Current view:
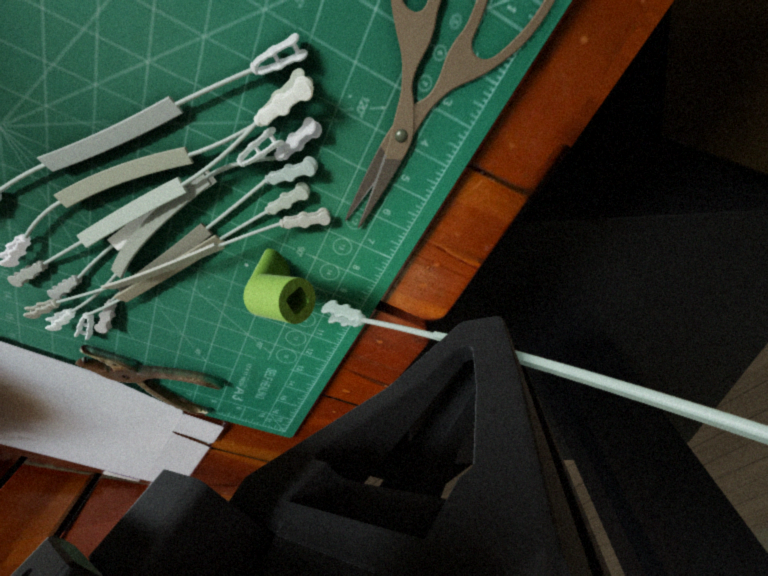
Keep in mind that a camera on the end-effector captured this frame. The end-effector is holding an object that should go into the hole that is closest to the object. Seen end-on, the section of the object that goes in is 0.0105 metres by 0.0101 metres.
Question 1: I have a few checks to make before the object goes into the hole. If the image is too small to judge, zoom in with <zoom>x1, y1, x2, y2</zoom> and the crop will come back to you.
<zoom>260, 220, 400, 360</zoom>
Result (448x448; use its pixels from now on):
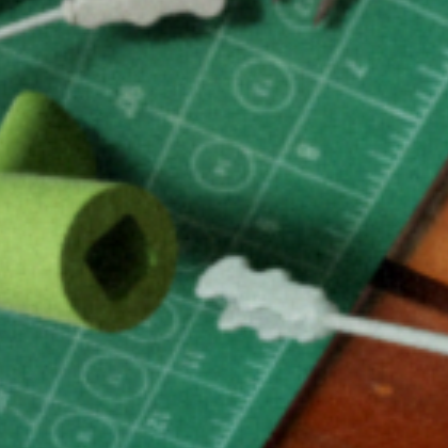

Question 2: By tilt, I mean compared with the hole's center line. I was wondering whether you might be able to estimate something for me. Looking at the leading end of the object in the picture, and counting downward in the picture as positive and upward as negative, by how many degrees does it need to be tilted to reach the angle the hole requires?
+4°

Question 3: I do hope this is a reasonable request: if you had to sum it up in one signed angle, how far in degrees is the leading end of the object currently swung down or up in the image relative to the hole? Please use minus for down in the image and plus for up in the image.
+4°

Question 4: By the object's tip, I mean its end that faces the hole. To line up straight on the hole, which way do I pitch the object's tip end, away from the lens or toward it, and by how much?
Toward the lens, 11°
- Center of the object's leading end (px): (220, 289)
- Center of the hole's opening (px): (121, 258)
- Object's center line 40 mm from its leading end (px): (361, 336)
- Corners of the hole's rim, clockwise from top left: (80, 255), (129, 209), (160, 262), (113, 308)
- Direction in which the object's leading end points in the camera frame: [-0.65, -0.13, 0.75]
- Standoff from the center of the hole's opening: 27.6 mm
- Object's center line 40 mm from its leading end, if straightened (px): (400, 321)
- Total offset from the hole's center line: 2.5 mm
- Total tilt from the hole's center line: 12°
